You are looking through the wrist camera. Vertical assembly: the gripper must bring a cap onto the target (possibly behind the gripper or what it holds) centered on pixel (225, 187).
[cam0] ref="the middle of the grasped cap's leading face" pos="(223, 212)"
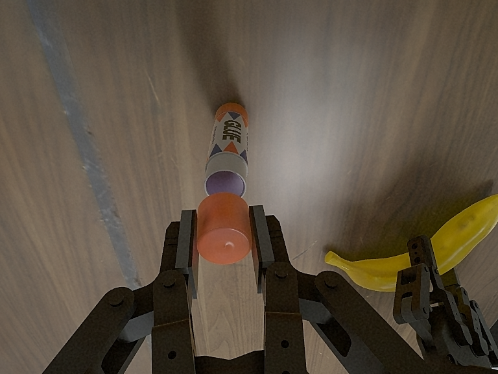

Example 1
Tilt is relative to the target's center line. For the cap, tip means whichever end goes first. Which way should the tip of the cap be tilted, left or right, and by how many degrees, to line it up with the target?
Right, 5.1 degrees

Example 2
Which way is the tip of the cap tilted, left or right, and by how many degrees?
Left, 5.1 degrees

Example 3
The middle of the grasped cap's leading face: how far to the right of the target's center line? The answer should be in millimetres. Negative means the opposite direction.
0.3
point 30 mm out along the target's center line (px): (221, 222)
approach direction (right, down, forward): [0.00, -0.59, 0.81]
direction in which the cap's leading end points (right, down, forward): [-0.09, -0.59, 0.80]
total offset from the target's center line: 0.5 mm
